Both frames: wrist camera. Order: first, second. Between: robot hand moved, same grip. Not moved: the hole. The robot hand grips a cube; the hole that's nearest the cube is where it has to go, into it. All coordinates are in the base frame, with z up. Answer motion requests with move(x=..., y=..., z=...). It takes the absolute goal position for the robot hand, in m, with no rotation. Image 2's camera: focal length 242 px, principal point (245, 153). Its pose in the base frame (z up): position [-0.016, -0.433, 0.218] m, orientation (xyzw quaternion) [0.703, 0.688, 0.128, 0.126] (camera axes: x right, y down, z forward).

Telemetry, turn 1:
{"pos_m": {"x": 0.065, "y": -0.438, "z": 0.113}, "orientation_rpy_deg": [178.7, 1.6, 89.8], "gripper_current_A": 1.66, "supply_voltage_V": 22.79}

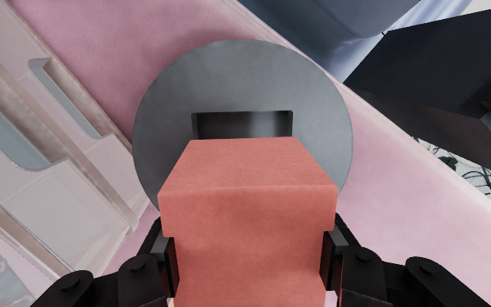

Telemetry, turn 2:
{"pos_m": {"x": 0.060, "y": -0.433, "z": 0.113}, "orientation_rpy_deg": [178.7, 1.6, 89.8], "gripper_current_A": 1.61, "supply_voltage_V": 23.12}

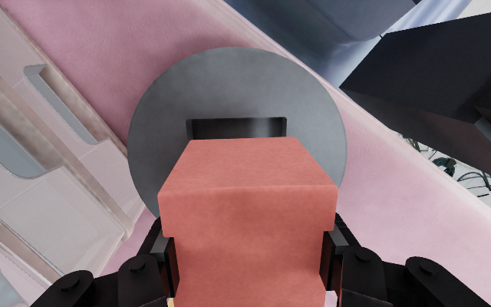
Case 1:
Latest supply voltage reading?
23.12 V
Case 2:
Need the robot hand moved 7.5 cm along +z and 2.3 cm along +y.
move(x=0.060, y=-0.410, z=0.188)
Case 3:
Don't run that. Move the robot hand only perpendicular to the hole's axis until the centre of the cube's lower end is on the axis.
move(x=0.056, y=-0.438, z=0.113)
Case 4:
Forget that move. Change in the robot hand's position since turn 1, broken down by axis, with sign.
{"x": -0.005, "y": 0.005, "z": 0.000}
